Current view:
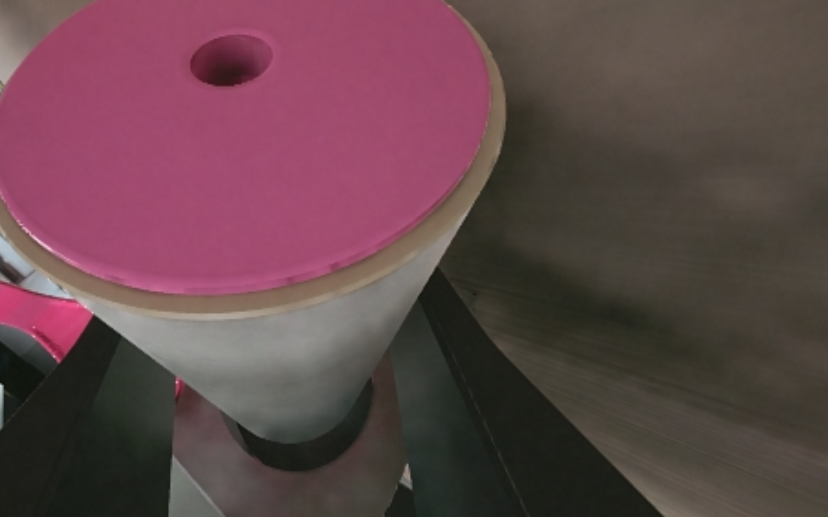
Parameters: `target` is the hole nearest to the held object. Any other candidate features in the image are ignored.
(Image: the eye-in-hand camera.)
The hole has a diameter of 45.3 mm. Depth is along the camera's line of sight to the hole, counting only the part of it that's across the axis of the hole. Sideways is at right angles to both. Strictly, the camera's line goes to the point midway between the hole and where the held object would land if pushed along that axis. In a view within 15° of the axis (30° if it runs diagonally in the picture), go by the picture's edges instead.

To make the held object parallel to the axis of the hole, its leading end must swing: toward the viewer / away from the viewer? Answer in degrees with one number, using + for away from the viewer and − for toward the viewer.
-7
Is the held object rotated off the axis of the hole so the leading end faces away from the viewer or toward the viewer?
away
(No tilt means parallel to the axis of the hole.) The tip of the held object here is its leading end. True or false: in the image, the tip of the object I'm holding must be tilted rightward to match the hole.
True
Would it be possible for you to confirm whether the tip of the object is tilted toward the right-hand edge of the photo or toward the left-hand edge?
It is tilted toward the left-hand edge.
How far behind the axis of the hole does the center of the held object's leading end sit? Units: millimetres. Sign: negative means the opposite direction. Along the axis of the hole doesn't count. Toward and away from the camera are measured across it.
3
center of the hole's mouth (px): (291, 371)
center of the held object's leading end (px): (286, 350)
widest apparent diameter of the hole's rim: 176 px
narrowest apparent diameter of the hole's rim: 156 px
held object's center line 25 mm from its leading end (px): (281, 323)
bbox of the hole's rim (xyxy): [216, 295, 373, 471]
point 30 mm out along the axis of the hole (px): (270, 333)
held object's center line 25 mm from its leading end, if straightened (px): (268, 315)
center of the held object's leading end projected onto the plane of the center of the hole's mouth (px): (289, 357)
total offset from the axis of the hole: 4 mm
